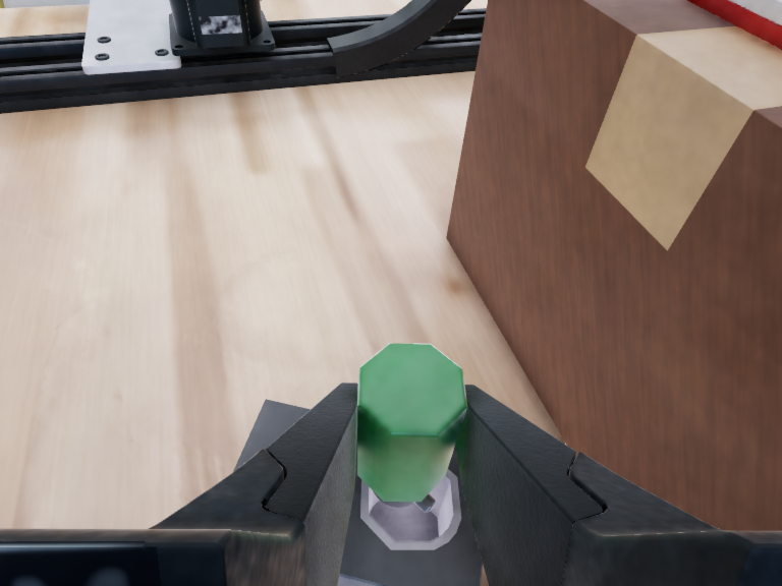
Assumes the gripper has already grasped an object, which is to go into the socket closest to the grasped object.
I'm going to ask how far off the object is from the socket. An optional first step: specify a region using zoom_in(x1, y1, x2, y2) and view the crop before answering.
zoom_in(220, 286, 520, 586)
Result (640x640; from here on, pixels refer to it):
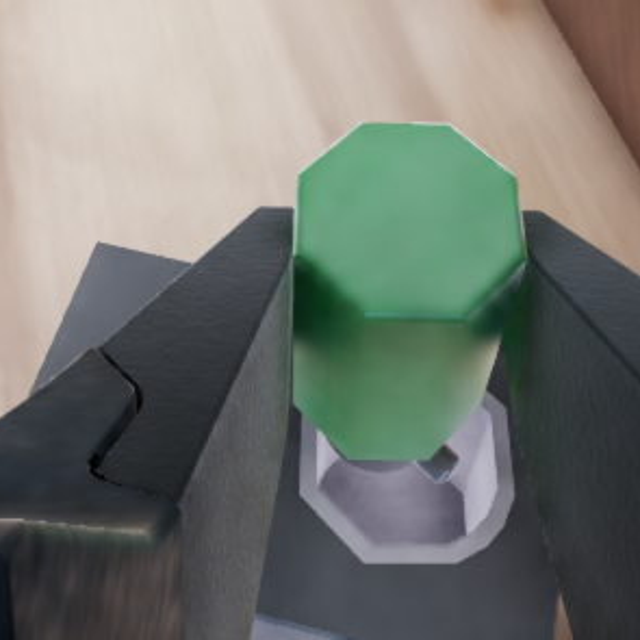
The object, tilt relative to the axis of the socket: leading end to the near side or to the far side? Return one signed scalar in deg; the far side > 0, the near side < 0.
1
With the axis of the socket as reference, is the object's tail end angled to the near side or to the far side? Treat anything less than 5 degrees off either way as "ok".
ok
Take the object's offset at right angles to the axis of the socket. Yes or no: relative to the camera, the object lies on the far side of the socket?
Yes
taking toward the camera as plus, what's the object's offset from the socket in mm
-3 mm
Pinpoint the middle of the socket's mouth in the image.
[405, 449]
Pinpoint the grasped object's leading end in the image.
[378, 417]
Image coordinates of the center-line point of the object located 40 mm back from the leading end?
[403, 249]
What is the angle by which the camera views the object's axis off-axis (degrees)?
21 degrees
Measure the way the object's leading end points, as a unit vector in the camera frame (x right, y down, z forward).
[-0.05, 0.66, 0.75]
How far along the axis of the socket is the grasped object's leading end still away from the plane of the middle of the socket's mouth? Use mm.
1 mm
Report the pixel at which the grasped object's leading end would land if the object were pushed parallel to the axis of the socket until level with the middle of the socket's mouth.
[378, 420]
